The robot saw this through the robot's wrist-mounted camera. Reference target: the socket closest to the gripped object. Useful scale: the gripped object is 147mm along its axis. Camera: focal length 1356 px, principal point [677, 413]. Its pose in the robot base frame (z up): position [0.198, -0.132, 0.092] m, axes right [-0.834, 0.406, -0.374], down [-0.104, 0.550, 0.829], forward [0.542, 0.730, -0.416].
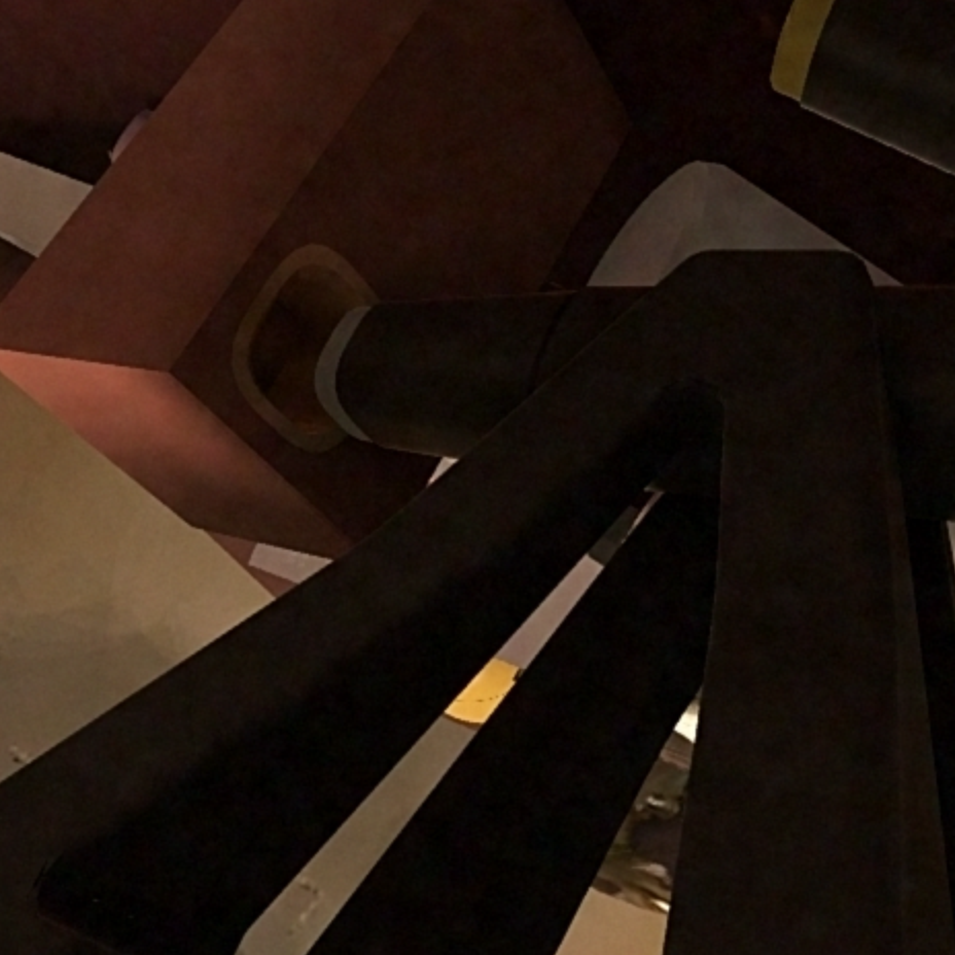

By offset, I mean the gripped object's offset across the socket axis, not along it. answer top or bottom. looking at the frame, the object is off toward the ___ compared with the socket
bottom
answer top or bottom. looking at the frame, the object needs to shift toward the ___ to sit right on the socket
top
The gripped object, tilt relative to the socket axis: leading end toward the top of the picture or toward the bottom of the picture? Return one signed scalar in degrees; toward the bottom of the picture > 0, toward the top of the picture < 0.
2.9
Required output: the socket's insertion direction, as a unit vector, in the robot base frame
[1.00, 0.00, 0.00]
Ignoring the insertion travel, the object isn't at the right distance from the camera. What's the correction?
Bring it closer to the camera.
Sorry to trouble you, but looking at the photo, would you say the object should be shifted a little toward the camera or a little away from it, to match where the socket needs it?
toward
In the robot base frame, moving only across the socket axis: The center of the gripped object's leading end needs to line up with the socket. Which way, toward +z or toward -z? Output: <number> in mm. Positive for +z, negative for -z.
-0.3
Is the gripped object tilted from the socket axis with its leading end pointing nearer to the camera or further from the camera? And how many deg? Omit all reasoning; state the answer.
Nearer, 3.0 degrees
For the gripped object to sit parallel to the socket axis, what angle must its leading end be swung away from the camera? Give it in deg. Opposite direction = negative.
3.0
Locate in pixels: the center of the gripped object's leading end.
[358, 373]
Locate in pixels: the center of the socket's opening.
[317, 349]
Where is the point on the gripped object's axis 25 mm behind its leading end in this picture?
[583, 386]
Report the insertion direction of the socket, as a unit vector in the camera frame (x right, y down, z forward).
[-0.83, -0.10, 0.54]
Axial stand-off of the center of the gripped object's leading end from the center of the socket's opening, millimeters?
3.0 mm
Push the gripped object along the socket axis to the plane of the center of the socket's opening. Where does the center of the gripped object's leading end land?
[336, 371]
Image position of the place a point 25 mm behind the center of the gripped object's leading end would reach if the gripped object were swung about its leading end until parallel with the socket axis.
[572, 400]
